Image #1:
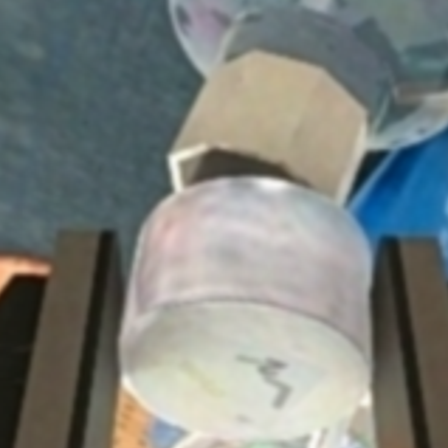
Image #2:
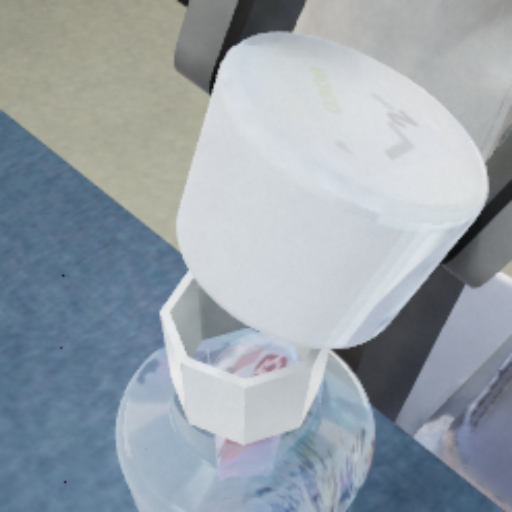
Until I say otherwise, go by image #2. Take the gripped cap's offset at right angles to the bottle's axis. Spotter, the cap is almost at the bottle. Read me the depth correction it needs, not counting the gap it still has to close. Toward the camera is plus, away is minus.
+1 mm

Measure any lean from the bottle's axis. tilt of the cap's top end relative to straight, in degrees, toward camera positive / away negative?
-4°

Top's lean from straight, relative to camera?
4° away from the camera.

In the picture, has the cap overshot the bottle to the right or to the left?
It has overshot to the right.

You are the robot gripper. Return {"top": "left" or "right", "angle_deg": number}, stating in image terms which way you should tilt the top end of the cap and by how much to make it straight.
{"top": "left", "angle_deg": 18}

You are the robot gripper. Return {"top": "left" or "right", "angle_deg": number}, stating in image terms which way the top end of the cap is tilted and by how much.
{"top": "right", "angle_deg": 18}
